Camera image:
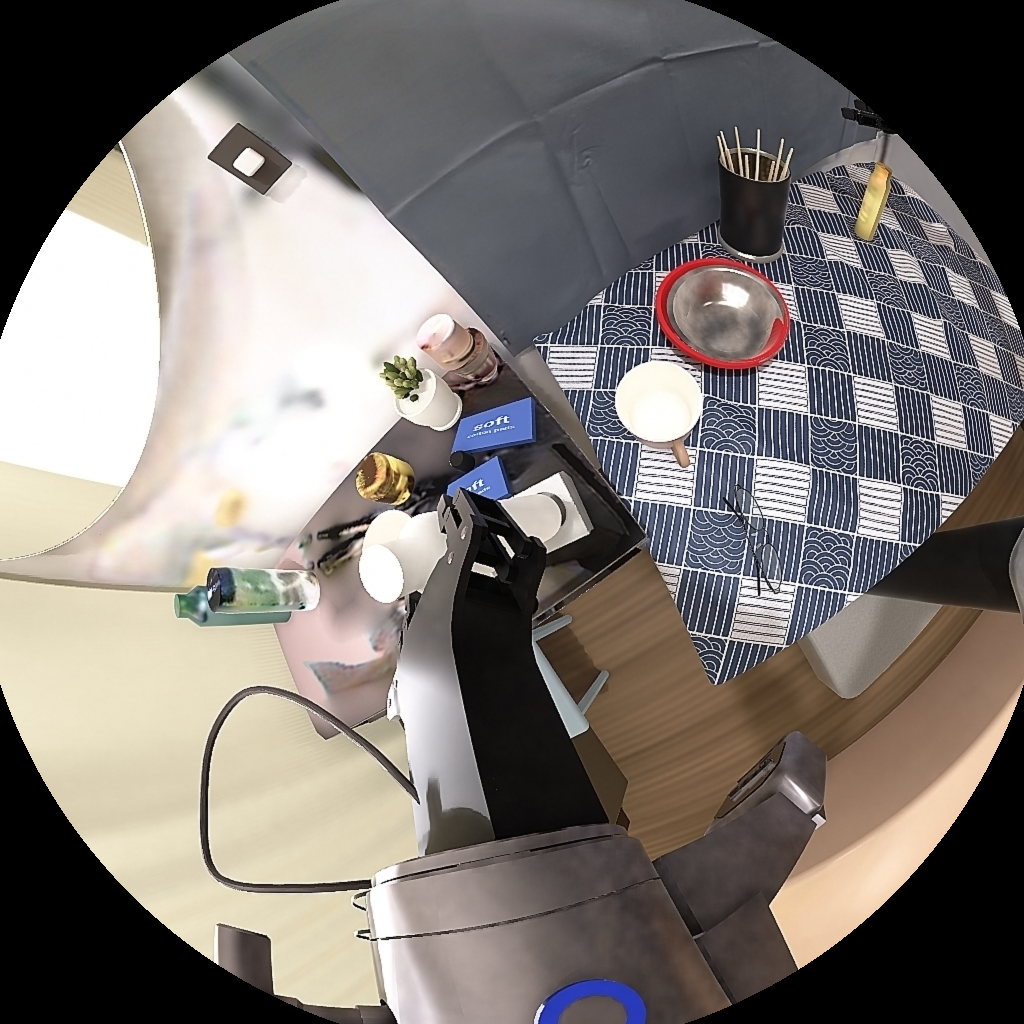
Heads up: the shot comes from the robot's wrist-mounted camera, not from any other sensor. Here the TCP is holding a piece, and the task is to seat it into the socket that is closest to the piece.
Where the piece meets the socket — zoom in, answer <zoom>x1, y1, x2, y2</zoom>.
<zoom>500, 450, 610, 560</zoom>
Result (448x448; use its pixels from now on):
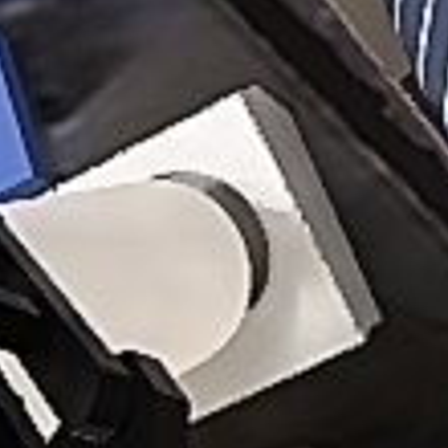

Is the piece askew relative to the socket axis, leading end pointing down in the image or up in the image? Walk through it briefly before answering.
Leading end at [157, 275]
30 mm back along its center line: [111, 292]
If it were straight, that would be at [125, 302]
The difference has a component of 8.8 px up in the image
At about 4.92 px/mm, that's 8.8 / 4.92 = 1.8 mm
Its rear end leans asin(1.8 / 30) = 3° that way, so its leading end points down in the image
Answer: Down

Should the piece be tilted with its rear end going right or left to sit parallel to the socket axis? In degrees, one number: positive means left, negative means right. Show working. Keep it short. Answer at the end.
Leading end at [157, 275]
30 mm back along its center line: [111, 292]
If it were straight, that would be at [125, 302]
The difference has a component of 14.1 px left
At about 4.88 px/mm, that's 14.1 / 4.88 = 2.9 mm
Its rear end leans asin(2.9 / 30) = 6° that way, so its leading end points right
Answer: -6

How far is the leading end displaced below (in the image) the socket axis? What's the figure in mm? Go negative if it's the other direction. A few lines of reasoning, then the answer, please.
Leading end at [157, 275], socket at [184, 257]
Gap along the axis ≈ 48.0 mm
Pushed straight in, it lands at [198, 241]
Its miss has a component of 16.0 px up in the image
Scale that way ≈ 3.97 px/mm
Offset = 16.0 / 3.97 = 4.0 mm
Answer: -4.0

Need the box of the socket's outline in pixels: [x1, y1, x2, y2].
[101, 171, 269, 341]
